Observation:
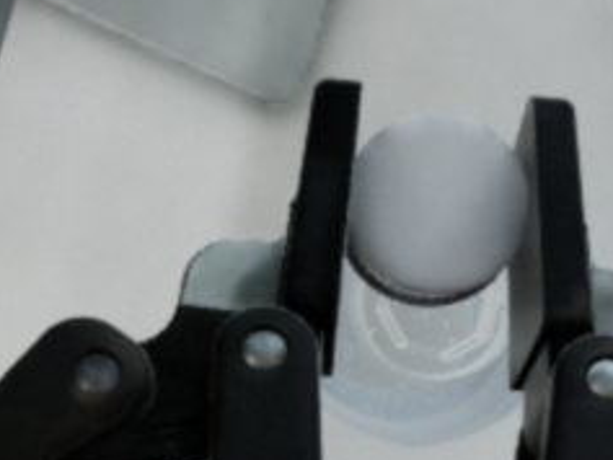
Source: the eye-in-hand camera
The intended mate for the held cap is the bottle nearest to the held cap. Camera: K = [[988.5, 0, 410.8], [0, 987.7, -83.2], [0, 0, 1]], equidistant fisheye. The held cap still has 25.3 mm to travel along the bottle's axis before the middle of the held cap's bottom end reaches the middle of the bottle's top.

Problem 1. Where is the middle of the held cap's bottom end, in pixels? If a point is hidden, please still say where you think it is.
[428, 217]
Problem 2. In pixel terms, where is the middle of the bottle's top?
[441, 301]
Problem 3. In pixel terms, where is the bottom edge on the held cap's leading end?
[428, 307]
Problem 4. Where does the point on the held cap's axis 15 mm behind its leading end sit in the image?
[437, 202]
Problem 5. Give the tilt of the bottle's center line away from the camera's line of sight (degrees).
6.2 deg
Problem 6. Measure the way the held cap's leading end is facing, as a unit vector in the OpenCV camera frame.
[-0.07, 0.42, 0.90]
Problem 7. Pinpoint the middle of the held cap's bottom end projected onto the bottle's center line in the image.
[458, 296]
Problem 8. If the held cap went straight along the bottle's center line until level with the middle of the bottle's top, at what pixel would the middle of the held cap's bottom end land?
[415, 234]
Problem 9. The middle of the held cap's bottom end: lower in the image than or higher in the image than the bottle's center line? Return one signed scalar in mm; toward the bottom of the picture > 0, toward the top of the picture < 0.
-12.1
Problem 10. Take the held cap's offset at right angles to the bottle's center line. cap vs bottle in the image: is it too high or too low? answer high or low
high
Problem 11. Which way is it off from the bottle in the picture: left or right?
Left
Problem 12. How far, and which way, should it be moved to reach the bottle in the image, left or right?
4.5 mm right
